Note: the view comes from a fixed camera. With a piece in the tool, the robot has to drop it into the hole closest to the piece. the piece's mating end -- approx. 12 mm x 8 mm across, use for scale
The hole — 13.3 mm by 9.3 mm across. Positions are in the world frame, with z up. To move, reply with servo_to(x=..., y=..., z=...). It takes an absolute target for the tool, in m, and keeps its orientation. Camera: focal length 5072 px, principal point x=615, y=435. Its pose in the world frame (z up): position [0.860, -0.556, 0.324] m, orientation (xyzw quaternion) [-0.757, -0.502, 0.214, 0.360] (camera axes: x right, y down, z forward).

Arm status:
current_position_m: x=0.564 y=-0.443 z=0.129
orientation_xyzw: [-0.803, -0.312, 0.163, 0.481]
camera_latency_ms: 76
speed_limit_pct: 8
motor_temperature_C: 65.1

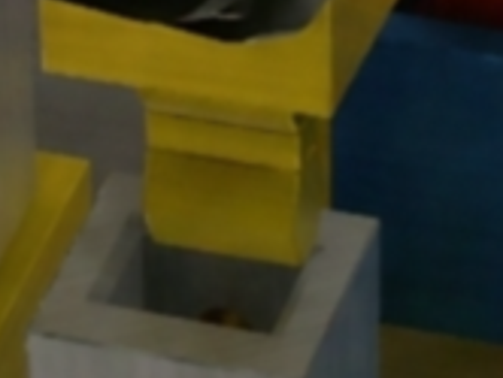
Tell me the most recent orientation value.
[-0.803, -0.312, 0.163, 0.481]
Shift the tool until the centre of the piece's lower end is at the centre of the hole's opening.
servo_to(x=0.563, y=-0.445, z=0.126)
